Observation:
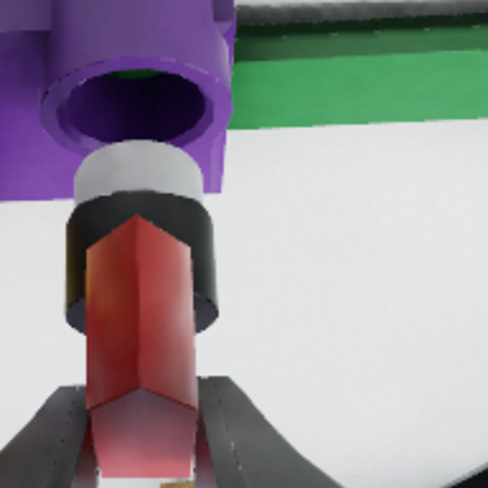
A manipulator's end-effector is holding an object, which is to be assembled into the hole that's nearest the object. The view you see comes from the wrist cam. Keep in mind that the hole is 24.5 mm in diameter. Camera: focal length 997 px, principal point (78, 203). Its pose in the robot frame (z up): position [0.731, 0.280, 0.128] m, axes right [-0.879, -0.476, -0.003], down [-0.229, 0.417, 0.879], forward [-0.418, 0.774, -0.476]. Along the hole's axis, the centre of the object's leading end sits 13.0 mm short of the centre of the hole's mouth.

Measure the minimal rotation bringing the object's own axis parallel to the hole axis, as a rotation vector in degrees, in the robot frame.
[0, 0, 0]

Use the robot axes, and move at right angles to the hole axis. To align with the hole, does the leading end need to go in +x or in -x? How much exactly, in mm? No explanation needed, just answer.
-x, 1.9 mm

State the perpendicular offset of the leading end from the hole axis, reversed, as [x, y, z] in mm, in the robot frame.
[-1.9, 3.1, 0.0]

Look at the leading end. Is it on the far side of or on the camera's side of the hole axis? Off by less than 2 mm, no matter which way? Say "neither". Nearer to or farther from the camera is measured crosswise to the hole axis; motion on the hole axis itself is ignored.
Camera's side

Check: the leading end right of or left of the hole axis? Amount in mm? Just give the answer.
Right, 0.1 mm
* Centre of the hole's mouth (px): (135, 116)
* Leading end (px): (137, 169)
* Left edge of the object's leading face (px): (76, 170)
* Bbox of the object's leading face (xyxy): [76, 136, 199, 198]
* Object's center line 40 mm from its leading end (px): (143, 403)
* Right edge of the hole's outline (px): (212, 113)
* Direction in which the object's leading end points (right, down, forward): [0.01, -0.88, 0.47]
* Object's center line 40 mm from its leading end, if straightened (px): (144, 403)
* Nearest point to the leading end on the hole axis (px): (137, 180)
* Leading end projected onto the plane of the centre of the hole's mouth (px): (135, 104)
